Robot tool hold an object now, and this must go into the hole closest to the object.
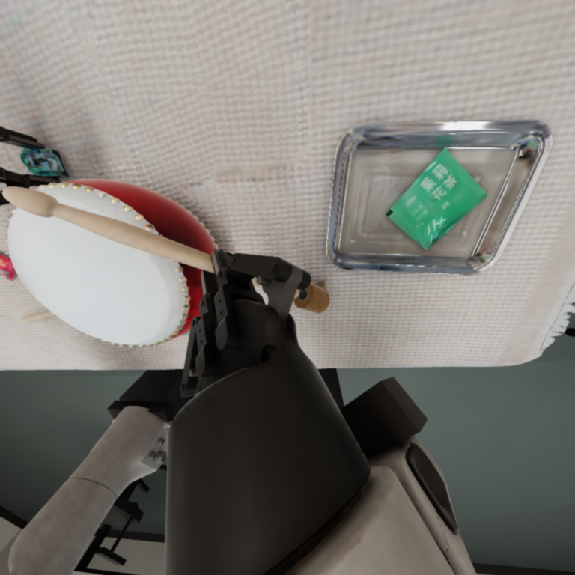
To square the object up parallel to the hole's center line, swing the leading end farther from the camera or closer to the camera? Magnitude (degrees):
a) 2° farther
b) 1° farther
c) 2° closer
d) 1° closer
c
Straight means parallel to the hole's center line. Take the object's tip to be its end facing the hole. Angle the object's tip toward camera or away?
toward
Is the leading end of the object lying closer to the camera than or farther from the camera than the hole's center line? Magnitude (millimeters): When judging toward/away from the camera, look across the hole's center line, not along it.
Closer, 1.7 mm
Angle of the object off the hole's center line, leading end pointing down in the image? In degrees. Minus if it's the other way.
0
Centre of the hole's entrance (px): (303,294)
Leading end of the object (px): (296,293)
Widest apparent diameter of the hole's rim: 11 px
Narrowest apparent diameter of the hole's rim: 8 px
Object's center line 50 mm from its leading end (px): (269,284)
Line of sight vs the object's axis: 44°
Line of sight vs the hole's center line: 44°
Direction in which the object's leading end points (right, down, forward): [0.69, 0.25, 0.68]
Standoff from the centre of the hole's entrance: 15.9 mm
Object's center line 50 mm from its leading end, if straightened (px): (269,283)
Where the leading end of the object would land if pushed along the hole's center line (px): (303,296)
